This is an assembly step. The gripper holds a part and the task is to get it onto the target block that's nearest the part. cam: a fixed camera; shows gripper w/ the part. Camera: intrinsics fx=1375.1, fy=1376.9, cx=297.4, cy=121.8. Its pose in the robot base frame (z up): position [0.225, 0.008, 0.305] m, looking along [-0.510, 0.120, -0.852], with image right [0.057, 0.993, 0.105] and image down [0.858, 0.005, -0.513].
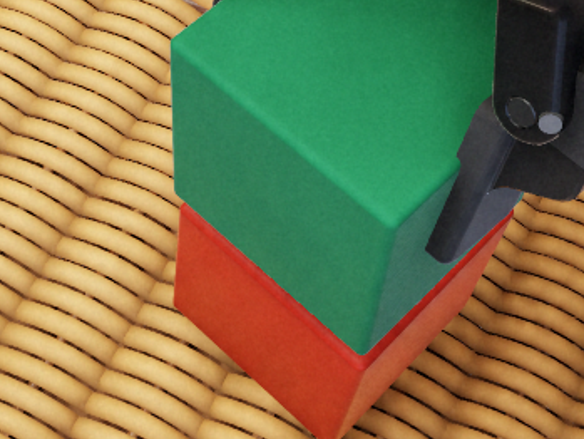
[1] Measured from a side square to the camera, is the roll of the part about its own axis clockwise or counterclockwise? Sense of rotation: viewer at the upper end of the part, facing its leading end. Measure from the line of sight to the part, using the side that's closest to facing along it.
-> Clockwise
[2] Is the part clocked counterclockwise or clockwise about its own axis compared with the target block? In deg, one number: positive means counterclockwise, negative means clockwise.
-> -1
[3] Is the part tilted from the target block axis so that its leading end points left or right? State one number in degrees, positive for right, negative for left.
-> 3
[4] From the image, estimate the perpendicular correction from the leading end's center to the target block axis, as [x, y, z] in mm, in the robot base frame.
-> [-1.9, 1.6, 0.0]
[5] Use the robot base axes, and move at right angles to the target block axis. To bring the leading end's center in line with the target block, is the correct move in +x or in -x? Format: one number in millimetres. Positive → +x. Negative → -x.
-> -1.9
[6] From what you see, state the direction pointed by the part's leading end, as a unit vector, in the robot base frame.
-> [0.05, 0.04, -1.00]
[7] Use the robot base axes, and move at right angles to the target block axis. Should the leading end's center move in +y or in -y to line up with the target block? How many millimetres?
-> 1.6 mm +y
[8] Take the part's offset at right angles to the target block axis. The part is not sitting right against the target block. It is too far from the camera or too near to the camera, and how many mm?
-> Too near to the camera, by 2.3 mm.
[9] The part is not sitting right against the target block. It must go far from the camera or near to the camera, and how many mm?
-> Far from the camera, by 2.3 mm.
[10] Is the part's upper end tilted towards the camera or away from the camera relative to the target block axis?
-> Away
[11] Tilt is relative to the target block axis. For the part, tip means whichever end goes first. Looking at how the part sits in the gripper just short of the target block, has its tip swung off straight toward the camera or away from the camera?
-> Its tip has swung 2° toward the camera.
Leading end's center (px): (348, 195)
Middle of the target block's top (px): (350, 206)
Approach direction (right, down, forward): [-0.11, 0.51, 0.85]
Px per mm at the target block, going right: 4.9
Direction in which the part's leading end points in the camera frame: [-0.06, 0.55, 0.83]
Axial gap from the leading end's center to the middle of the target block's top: 8.4 mm
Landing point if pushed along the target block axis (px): (343, 215)
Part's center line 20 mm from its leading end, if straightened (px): (363, 144)
